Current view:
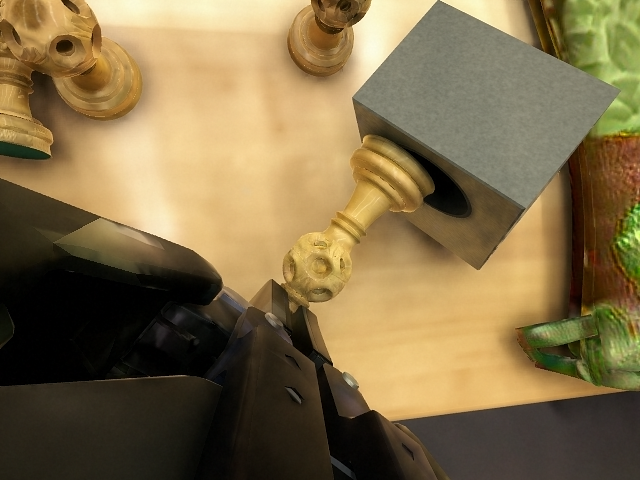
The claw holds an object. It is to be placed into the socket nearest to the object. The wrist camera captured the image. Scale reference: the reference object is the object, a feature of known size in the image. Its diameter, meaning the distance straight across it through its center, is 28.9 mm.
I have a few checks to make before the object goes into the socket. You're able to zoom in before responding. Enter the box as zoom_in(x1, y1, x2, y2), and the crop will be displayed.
zoom_in(270, 40, 560, 330)
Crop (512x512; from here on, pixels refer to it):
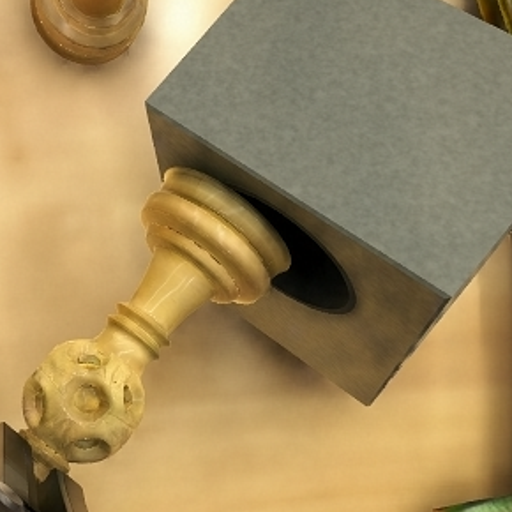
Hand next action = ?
Shift the object 10 mm right. Then guide it straight in.
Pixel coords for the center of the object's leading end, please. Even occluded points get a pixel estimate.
(225, 221)
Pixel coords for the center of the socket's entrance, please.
(272, 250)
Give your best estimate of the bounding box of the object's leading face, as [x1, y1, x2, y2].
[164, 166, 290, 272]
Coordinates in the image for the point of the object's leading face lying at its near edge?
(242, 196)
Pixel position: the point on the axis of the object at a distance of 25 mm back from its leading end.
(142, 324)
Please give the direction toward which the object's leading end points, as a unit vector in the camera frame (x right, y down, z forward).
[0.63, -0.77, 0.10]
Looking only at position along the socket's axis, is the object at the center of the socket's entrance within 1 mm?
yes
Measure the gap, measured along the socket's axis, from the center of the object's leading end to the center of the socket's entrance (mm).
1
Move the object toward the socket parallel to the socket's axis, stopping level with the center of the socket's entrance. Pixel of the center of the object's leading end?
(228, 217)
